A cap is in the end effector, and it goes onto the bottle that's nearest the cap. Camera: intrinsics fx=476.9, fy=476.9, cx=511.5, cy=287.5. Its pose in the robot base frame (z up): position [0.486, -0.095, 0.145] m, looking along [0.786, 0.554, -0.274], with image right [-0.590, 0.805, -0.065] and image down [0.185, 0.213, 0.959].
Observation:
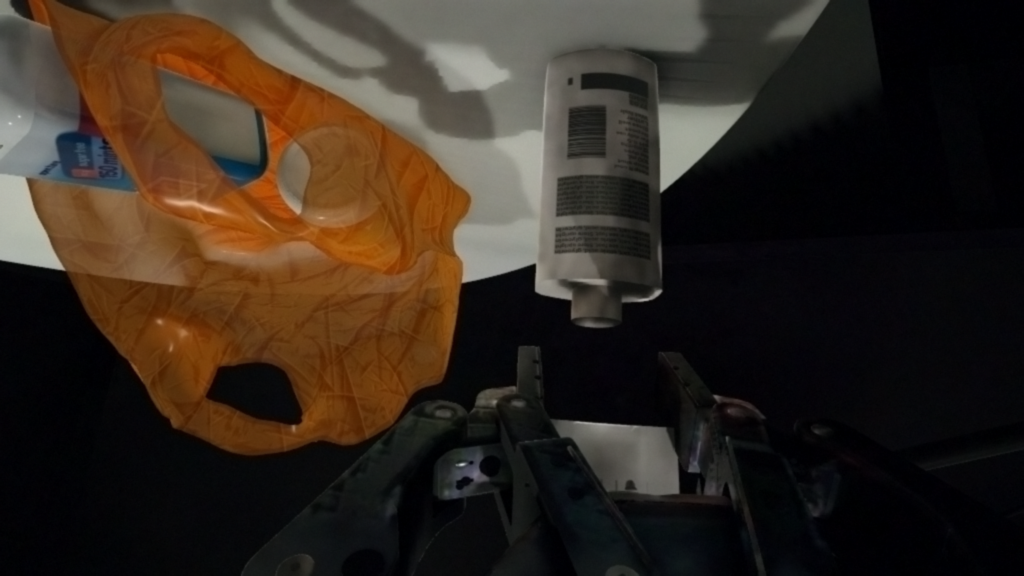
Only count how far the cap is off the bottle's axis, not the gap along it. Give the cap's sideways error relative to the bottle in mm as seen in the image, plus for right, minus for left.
+2.1 mm

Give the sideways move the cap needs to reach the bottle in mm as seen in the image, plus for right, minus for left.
-2.1 mm

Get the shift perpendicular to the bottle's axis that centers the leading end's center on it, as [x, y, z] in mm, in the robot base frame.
[8.1, 5.3, 0.0]

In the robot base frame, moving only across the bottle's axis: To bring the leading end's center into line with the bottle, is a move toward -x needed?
No

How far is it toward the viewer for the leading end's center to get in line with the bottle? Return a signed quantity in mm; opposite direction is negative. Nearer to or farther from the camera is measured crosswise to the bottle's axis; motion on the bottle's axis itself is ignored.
-9.4

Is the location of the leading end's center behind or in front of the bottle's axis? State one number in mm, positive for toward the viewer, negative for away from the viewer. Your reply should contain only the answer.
9.4

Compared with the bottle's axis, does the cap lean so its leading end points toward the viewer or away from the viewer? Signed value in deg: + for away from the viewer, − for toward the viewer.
0

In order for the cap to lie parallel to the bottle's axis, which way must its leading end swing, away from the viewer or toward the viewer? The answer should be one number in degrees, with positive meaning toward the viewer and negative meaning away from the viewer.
0

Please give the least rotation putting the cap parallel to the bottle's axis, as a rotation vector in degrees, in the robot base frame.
[0, 0, 0]

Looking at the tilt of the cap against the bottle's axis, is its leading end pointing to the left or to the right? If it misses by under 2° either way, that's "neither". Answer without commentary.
neither

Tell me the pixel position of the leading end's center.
(601, 422)

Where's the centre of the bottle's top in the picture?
(596, 322)

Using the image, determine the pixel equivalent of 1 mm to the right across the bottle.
2.8

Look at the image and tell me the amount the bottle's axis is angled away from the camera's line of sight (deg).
78°

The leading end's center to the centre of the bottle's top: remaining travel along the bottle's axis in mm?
34.9 mm

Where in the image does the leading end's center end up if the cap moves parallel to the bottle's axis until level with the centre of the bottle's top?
(602, 316)

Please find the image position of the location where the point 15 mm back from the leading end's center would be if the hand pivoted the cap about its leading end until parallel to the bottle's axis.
(600, 472)

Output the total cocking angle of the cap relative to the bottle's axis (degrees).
0°
